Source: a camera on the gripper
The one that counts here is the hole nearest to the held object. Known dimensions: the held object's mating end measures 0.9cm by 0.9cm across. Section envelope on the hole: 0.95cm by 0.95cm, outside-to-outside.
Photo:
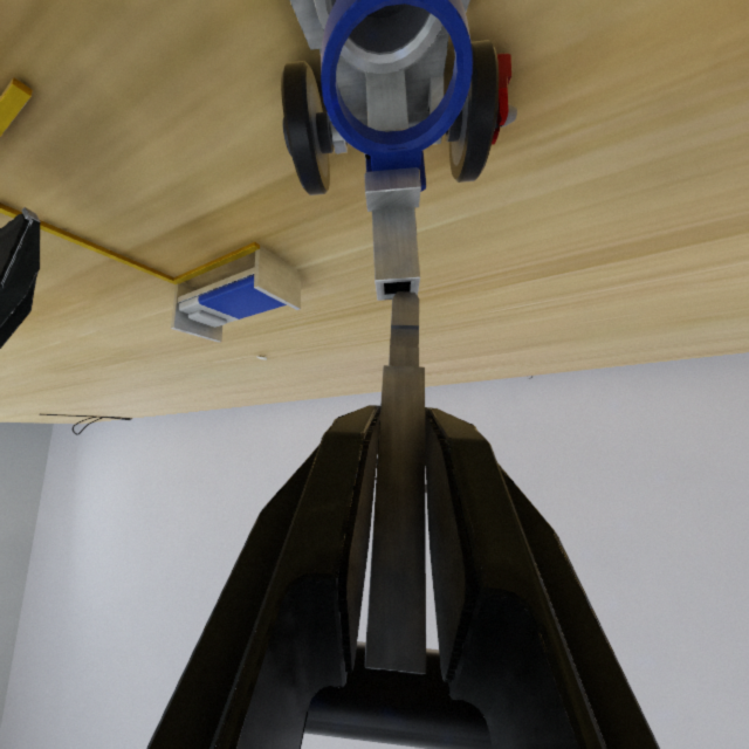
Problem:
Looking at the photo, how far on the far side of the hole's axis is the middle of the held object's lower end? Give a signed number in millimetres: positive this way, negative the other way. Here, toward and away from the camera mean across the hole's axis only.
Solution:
0

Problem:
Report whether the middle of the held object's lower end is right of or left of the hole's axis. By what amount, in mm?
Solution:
3 mm right

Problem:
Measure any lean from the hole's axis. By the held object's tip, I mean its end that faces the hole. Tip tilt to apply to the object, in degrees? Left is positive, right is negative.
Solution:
+4°

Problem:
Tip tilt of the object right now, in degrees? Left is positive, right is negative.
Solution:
-4°

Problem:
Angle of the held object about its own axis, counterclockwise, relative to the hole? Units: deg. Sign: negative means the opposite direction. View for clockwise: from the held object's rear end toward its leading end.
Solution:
-1

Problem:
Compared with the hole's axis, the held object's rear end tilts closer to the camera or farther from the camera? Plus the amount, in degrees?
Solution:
15° closer

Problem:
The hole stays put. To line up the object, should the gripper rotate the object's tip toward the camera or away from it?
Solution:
Rotate the tip 15° toward the camera.
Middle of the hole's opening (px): (397, 290)
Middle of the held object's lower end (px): (405, 297)
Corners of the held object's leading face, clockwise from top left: (395, 290), (416, 290), (415, 304), (395, 304)
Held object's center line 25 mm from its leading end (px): (403, 359)
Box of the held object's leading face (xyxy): [395, 290, 416, 304]
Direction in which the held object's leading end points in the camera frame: [0.07, -0.89, 0.45]
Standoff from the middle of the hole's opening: 3 mm
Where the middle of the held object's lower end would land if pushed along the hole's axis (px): (405, 289)
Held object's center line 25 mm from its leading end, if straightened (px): (410, 367)
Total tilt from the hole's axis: 16°
